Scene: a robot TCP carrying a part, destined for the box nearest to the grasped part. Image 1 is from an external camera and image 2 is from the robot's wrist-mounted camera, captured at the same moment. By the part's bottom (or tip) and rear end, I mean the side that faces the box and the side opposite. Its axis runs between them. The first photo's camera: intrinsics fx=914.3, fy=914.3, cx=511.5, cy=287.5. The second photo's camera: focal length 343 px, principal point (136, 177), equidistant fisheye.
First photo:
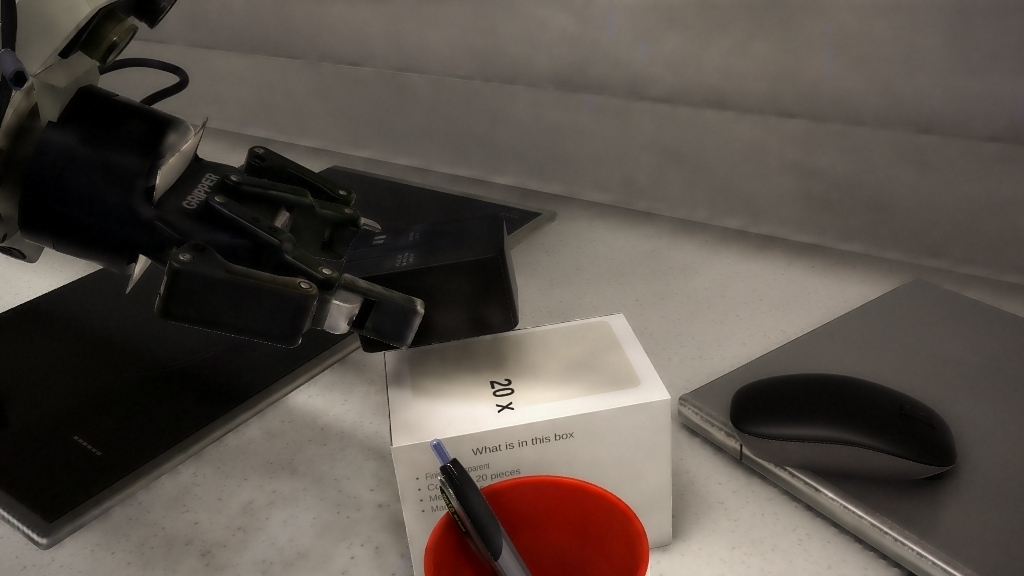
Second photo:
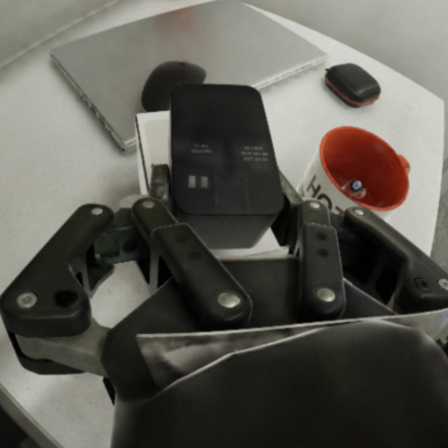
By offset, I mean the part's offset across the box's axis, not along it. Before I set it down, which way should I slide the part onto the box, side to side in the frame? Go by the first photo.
Right

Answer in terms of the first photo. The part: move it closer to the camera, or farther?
Closer

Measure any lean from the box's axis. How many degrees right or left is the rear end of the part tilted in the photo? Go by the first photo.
5° left.

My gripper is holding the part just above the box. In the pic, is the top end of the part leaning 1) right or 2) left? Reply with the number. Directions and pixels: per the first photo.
2

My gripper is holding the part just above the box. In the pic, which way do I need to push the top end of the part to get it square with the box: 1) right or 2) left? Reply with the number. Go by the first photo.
1

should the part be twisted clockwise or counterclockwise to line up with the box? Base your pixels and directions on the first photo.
counterclockwise

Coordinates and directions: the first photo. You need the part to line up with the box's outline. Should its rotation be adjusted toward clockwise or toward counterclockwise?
It should be adjusted toward counterclockwise.

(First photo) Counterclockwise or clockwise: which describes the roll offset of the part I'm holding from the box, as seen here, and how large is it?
Clockwise, 10°.
